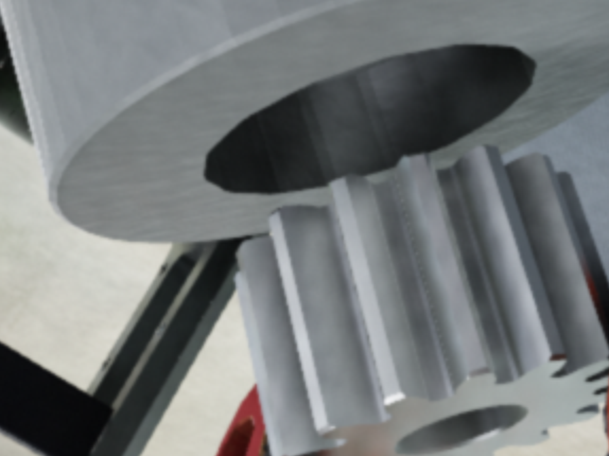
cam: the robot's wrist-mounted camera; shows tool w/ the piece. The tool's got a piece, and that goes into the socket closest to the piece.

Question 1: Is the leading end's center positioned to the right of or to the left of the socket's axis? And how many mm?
Left, 0.4 mm

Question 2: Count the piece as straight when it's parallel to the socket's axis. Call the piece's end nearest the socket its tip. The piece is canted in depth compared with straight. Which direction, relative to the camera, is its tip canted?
Away from the camera

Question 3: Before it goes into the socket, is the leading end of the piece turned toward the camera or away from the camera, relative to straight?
away

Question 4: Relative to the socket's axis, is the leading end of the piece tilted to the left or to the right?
Right
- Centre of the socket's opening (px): (373, 125)
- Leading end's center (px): (405, 231)
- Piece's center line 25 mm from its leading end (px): (461, 428)
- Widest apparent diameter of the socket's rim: 346 px
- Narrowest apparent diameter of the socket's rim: 107 px
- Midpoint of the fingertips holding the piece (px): (451, 301)
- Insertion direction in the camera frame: [-0.33, -0.90, 0.28]
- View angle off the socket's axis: 72 degrees
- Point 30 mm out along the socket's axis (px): (451, 354)
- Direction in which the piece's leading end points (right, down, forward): [-0.27, -0.86, 0.44]
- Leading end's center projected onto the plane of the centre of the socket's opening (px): (370, 126)
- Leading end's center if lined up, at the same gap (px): (409, 229)
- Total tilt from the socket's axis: 10 degrees
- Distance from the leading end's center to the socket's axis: 0.4 mm
